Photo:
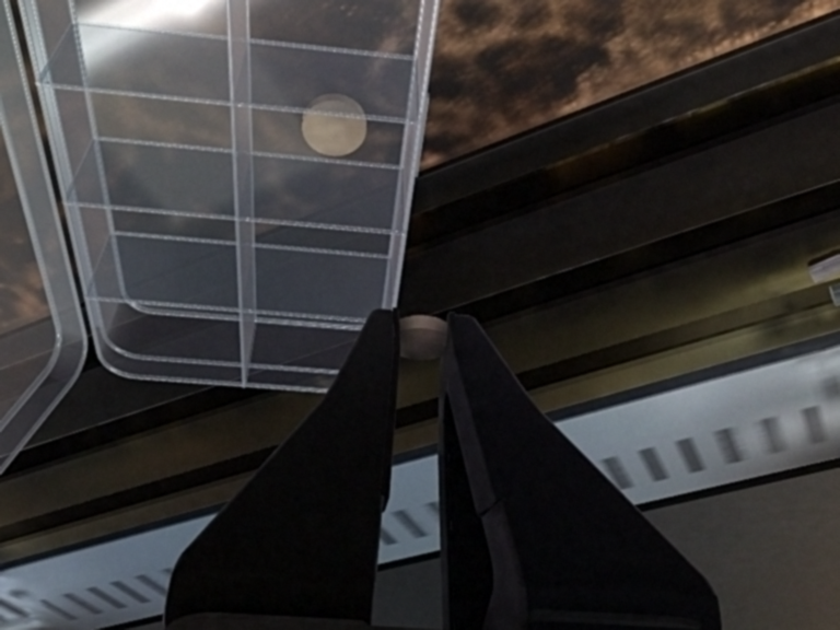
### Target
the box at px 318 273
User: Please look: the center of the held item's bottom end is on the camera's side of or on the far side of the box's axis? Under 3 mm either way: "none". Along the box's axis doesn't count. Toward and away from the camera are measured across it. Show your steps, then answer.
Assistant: Leading end at (420, 325), box at (318, 273)
Gap along the axis ≈ 15.7 mm
Pushed straight in, it lands at (420, 265)
Its miss has a component of 14.0 px towards the camera
Scale that way ≈ 3.68 px/mm
Offset = 14.0 / 3.68 = 3.8 mm
=> Camera's side

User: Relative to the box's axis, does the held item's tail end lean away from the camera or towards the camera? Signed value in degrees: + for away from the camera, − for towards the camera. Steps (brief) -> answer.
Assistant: If it were straight, the held item would be seen about 48° from end-on
It's seen about 61° from end-on
Its tail end leans 61 - 48 = 13° away from the camera, so its leading end points towards the camera
=> 13
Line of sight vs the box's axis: 45°
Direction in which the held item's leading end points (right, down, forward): [0.02, -0.87, 0.49]
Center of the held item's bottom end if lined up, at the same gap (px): (312, 334)
